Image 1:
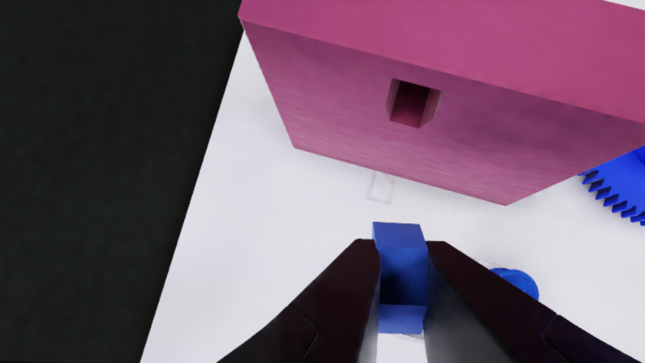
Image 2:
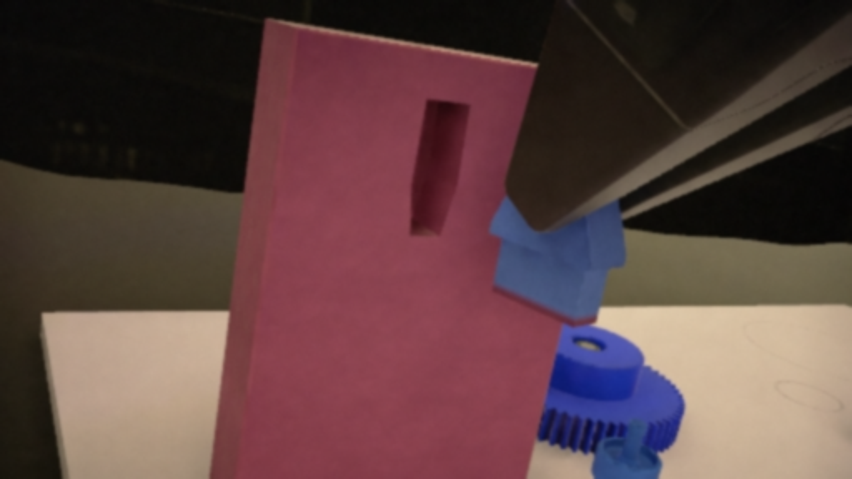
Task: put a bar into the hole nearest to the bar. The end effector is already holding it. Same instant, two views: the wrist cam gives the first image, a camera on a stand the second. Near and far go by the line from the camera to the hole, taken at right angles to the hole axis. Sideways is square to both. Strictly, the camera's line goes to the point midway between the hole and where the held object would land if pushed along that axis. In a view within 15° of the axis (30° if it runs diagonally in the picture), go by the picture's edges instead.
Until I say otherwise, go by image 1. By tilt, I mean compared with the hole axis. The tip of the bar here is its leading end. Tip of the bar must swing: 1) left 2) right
2

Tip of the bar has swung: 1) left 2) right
1

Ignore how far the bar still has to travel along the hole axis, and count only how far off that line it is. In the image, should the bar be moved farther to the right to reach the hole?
No

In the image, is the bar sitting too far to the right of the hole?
Yes

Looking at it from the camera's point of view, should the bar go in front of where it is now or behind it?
front

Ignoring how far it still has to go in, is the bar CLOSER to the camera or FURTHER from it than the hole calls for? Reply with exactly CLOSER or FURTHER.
FURTHER

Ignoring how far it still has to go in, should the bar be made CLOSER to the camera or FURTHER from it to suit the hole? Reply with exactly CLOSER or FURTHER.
CLOSER
